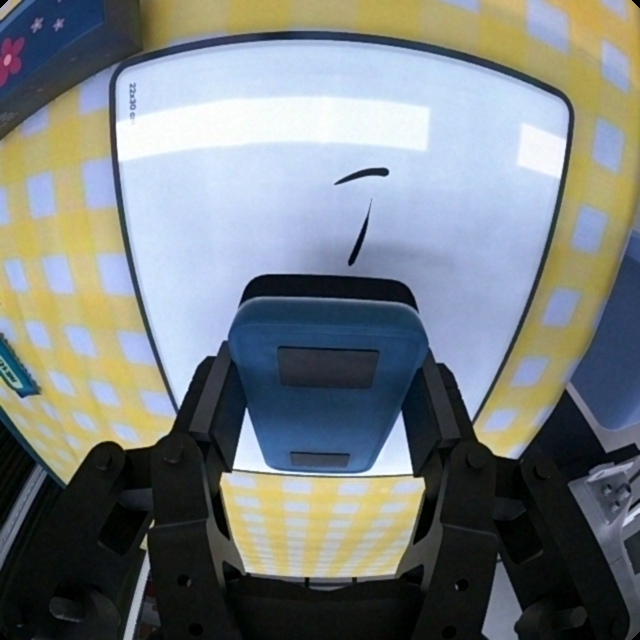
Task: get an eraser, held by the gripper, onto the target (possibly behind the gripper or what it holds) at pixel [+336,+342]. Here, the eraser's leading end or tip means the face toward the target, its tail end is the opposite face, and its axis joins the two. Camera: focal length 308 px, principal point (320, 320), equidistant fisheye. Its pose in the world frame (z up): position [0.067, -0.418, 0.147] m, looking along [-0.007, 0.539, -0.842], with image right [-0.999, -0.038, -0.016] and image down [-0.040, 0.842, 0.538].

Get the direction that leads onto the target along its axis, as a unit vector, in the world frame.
[0.00, 0.00, -1.00]
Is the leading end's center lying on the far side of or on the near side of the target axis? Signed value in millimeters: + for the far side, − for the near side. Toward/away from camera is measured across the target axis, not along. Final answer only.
-8.5
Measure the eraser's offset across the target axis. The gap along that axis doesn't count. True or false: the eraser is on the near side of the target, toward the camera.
True
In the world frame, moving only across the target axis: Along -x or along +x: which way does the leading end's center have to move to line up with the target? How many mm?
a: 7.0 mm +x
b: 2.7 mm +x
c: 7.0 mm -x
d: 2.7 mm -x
c
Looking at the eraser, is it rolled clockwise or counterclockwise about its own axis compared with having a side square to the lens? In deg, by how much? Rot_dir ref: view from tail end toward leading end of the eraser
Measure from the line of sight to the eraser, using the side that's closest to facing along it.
clockwise, 1°
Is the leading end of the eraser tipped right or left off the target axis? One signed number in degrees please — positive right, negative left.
1
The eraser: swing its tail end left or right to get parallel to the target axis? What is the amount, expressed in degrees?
right, 1°
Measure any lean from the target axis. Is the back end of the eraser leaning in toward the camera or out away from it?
away
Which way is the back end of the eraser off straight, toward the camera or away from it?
Away from the camera, by 11°.
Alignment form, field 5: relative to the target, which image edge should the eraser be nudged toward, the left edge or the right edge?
Right edge
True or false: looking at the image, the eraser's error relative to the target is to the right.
False
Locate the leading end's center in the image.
(323, 382)
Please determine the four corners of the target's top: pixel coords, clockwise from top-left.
(107, 64), (577, 97), (444, 473), (199, 466)
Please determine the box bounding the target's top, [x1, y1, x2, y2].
[107, 64, 577, 473]
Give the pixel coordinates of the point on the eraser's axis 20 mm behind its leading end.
(322, 424)
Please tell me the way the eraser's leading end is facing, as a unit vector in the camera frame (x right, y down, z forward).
[0.03, -0.68, 0.73]
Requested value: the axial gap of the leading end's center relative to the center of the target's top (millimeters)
40.5 mm
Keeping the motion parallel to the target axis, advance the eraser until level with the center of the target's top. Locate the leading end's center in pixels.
(324, 329)
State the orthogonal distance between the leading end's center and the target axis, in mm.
10.7 mm
